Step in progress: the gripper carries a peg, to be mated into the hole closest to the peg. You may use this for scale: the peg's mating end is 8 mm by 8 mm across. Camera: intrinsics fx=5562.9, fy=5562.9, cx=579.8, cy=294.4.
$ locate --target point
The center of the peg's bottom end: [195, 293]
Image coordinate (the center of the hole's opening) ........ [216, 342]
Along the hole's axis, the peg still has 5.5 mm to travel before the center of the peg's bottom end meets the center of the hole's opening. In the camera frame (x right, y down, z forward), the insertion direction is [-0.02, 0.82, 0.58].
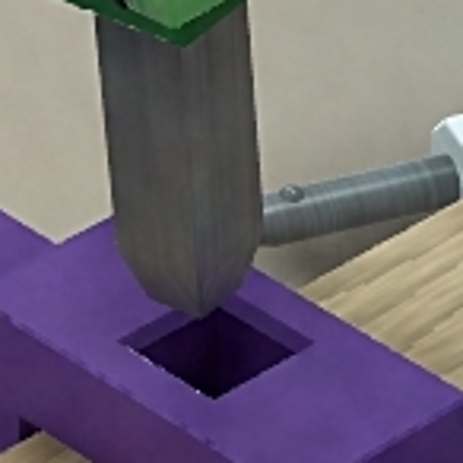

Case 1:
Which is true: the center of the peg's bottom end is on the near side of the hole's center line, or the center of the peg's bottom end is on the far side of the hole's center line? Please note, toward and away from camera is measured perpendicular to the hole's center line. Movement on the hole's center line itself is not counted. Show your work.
Lower end at [195, 293], hole at [216, 342]
Gap along the axis ≈ 5.5 mm
Pushed straight in, it lands at [196, 354]
Its miss has a component of 11.8 px to the near side
Scale that way ≈ 7.87 px/mm
Offset = 11.8 / 7.87 = 1.5 mm
So: near side
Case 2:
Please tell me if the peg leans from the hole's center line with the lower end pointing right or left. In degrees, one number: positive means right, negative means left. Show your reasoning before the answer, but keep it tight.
Lower end at [195, 293]
20 mm back along its center line: [176, 69]
If it were straight, that would be at [190, 64]
The difference has a component of 15.0 px left
At about 14.05 px/mm, that's 15.0 / 14.05 = 1.1 mm
Its tail end leans asin(1.1 / 20) = 3° that way, so its lower end points right
So: 3
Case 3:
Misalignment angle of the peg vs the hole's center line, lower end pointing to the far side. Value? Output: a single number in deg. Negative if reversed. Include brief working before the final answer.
Lower end at [195, 293]
20 mm back along its center line: [176, 69]
If it were straight, that would be at [190, 64]
The difference has a component of 4.1 px to the near side
At about 7.6 px/mm, that's 4.1 / 7.6 = 0.5 mm
Its tail end leans asin(0.5 / 20) = 1° that way, so its lower end points to the far side
So: 1
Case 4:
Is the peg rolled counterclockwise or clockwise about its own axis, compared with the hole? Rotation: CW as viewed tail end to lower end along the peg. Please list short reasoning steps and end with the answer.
Across its lower end, its midline runs from [163, 280] to [227, 306]
Matched to the hole, that would run from [168, 277] to [222, 309]
So it's rolled about 9° counterclockwise
So: counterclockwise
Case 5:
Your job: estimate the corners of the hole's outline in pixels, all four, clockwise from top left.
[127, 341], [218, 290], [305, 342], [213, 394]
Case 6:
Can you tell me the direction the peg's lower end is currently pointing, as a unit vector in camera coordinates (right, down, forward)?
[0.03, 0.80, 0.60]
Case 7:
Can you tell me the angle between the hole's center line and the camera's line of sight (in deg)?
54 degrees
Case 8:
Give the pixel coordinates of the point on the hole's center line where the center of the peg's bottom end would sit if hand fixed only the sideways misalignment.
[215, 281]
